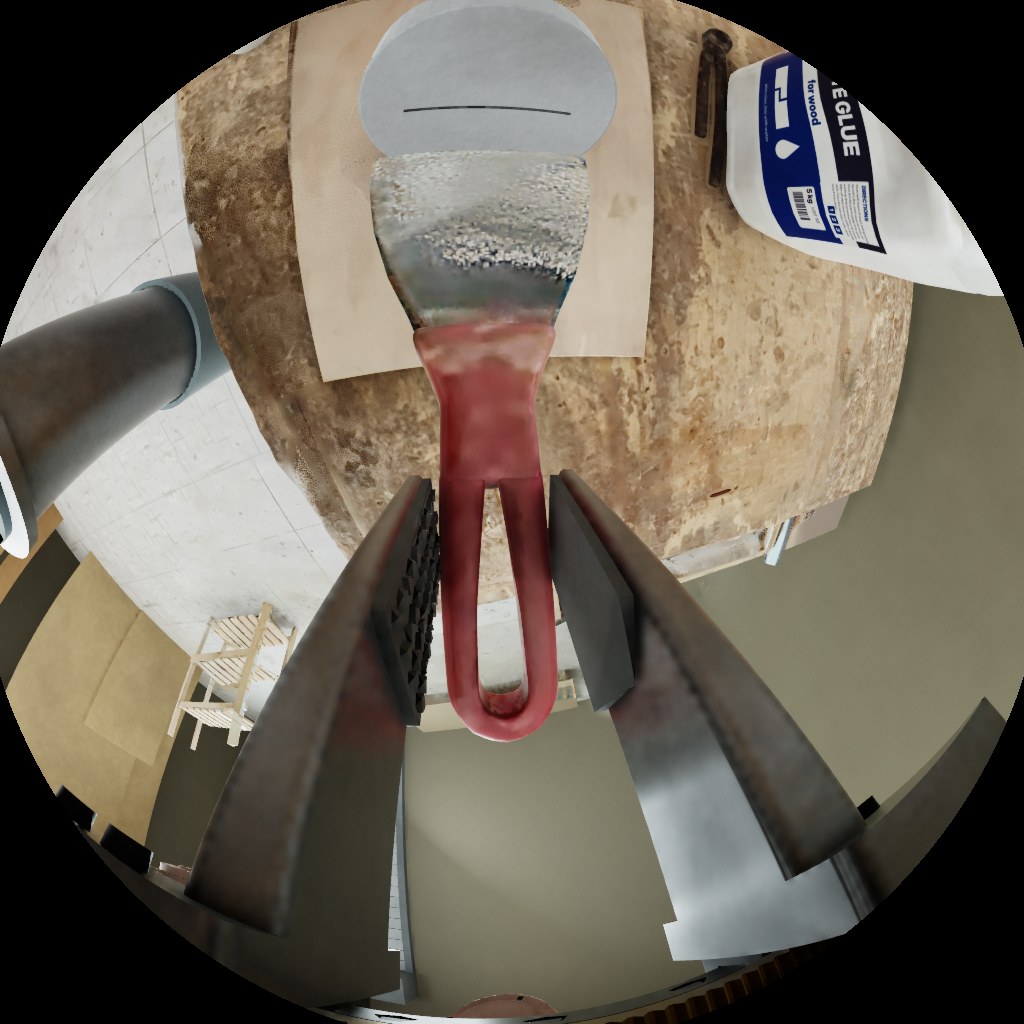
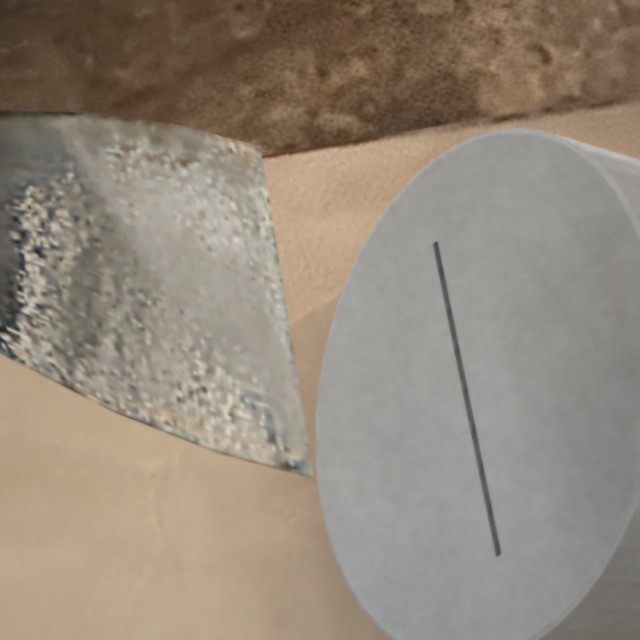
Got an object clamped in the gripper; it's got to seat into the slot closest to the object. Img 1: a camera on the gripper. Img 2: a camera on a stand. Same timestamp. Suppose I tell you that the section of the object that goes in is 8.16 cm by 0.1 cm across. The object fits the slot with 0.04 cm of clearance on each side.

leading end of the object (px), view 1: (479, 150)
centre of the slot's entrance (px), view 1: (488, 107)
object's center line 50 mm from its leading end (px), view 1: (481, 233)
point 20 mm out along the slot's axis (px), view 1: (489, 126)
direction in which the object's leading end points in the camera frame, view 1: [-0.05, -1.00, 0.00]
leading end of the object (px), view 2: (284, 302)
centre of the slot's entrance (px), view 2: (465, 391)
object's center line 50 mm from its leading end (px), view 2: (78, 248)
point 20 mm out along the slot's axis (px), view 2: (397, 379)
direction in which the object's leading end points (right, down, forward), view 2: [0.78, 0.20, 0.59]
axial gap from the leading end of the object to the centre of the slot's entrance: 58.9 mm
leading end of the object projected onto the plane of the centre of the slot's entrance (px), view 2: (497, 345)
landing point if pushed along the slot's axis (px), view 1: (479, 86)
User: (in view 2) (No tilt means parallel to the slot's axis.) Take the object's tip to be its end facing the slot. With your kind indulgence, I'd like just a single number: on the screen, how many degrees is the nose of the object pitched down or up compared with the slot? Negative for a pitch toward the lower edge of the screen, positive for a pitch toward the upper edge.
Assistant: -3°
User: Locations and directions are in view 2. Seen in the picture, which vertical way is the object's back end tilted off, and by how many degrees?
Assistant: Up, 3°
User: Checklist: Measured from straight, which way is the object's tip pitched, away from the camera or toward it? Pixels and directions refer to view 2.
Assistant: The tip is pitched 3° away from the camera.
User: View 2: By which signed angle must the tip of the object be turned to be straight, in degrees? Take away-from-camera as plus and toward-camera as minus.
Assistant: -3°
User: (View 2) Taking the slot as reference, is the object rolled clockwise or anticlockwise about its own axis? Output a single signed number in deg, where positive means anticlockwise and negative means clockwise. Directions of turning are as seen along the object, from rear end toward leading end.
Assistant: 1
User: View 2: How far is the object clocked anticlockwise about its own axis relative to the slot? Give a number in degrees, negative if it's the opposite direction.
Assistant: 1
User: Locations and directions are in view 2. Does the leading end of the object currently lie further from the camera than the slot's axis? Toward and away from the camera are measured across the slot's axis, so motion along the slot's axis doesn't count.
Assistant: no
